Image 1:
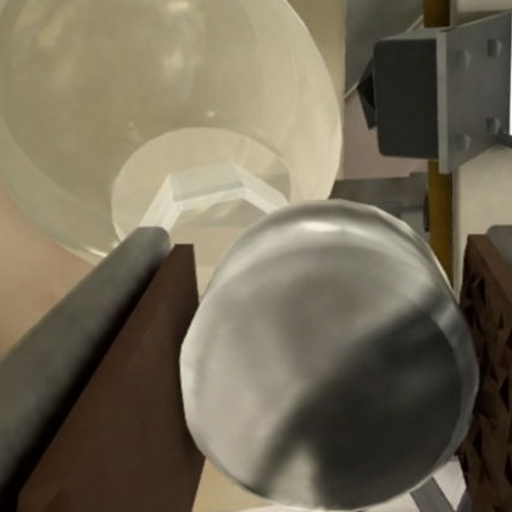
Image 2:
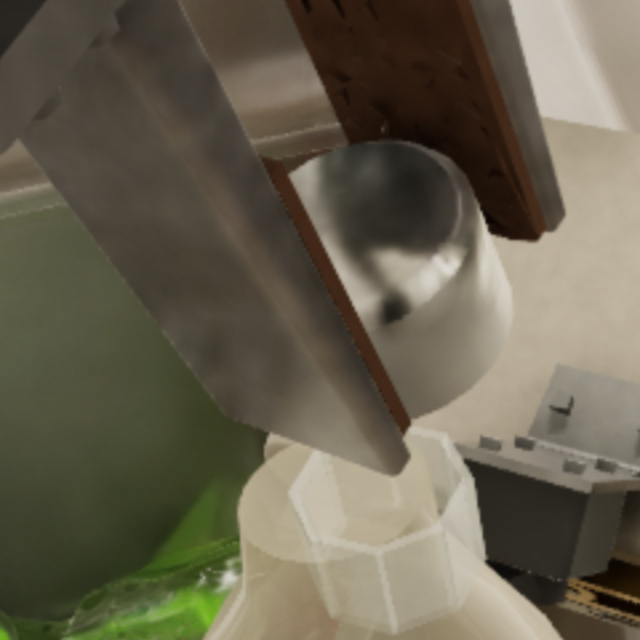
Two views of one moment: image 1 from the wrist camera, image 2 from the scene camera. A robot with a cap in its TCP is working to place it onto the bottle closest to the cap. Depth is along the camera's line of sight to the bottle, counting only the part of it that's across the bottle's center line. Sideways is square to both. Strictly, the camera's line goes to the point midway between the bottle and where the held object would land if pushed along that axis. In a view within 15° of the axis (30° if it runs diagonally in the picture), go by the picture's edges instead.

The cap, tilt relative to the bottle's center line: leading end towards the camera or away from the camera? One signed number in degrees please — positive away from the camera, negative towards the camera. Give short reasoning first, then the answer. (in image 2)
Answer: If it were straight, the cap would be seen about 50° from end-on
It's seen about 41° from end-on
Its tail end leans 50 - 41 = 9° towards the camera, so its leading end points away from the camera
Answer: +9

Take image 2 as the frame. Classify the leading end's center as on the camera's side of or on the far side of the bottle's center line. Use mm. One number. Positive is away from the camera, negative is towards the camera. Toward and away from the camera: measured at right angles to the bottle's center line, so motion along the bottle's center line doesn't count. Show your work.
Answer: Image 2: leading end at (398, 326), bottle at (380, 484)
Image 1: leading end at (329, 323), bottle at (230, 274)
Let g be the gap along the axis, d the offset away from image 2's camera, and s the offset to the right in image 2
s ≈ 6.2 mm
In image 2 it looks 19.1 mm out along the axis: 0.71 g + 0.71 d - 0.01 s = 19.1
In image 1 it looks 9.2 mm across the axis (right is positive): 0.89 d + 0.45 s = 9.2
Solving: g = 19.8 mm, d = 7.2 mm
Answer: +7.2

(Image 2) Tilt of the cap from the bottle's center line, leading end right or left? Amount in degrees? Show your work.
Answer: Leading end at (398, 326)
20 mm back along its center line: (349, 225)
If it were straight, that would be at (374, 199)
The difference has a component of 29.7 px left
At about 8.45 px/mm, that's 29.7 / 8.45 = 3.5 mm
Its tail end leans asin(3.5 / 20) = 10° that way, so its leading end points right
Answer: Right, 10°

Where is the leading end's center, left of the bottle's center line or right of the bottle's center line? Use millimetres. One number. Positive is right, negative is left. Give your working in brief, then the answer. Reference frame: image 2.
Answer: Leading end at (398, 326), bottle at (380, 484)
Gap along the axis ≈ 20.0 mm
Pushed straight on, it lands at (418, 438)
Its miss has a component of 46.8 px right
Scale that way ≈ 7.49 px/mm
Offset = 46.8 / 7.49 = 6.2 mm
Answer: +6.2
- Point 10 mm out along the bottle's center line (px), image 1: (240, 300)
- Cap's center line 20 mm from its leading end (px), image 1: (329, 402)
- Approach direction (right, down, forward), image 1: [-0.25, -0.48, 0.84]
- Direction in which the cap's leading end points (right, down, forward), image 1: [-0.02, -0.47, 0.88]
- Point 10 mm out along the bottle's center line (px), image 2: (368, 430)
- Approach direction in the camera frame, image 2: [0.17, 0.67, 0.72]
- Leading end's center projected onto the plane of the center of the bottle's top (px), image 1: (296, 268)

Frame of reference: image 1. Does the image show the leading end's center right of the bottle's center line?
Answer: Yes

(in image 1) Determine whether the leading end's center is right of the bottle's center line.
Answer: Yes
